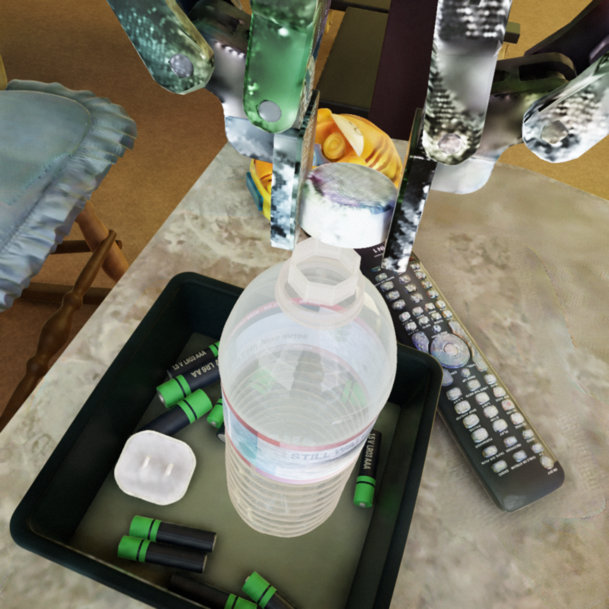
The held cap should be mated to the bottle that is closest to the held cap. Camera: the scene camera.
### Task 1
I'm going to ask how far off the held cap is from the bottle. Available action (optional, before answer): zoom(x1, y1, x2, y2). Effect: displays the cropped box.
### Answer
zoom(250, 150, 430, 330)
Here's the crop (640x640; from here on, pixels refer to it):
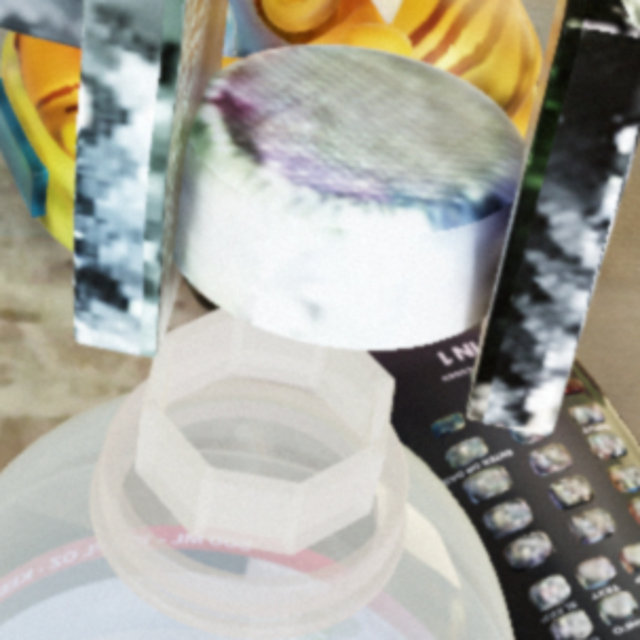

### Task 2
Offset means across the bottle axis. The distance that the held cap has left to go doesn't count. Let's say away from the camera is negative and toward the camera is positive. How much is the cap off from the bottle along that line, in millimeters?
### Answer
-3.3 mm

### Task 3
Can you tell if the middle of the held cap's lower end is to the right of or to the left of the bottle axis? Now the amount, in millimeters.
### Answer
Right, 3.0 mm

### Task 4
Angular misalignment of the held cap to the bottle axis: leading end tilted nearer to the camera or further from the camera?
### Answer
Nearer

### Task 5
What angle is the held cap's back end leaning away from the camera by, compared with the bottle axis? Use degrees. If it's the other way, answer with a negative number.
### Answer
11

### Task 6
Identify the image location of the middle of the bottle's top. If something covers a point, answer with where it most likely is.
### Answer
(269, 395)

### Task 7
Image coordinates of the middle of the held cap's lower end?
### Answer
(337, 246)

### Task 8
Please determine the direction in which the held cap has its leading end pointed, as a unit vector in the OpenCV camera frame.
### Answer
[-0.11, 0.73, 0.67]

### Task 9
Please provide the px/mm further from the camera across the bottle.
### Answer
9.1

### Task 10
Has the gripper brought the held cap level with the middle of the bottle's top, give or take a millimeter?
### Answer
No

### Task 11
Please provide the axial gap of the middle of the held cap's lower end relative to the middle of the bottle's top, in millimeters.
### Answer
14.7 mm

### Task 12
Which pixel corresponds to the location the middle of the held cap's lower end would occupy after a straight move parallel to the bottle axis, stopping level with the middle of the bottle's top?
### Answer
(310, 373)

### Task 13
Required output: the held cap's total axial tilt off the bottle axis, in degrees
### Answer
11°
